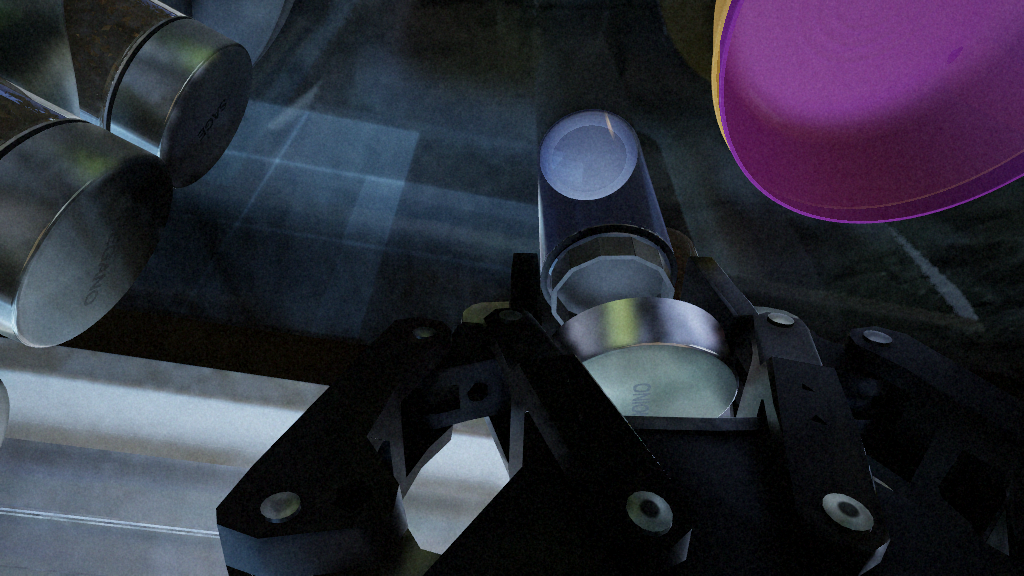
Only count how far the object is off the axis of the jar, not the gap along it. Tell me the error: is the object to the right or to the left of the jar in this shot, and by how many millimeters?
To the right, 3.1 millimeters
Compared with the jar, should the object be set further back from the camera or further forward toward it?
Further back
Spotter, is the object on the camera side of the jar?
Yes
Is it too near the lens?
Yes
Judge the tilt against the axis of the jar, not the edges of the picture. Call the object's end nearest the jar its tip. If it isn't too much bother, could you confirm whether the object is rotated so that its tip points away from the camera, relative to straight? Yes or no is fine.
No
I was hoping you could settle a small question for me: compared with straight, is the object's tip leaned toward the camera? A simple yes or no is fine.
Yes
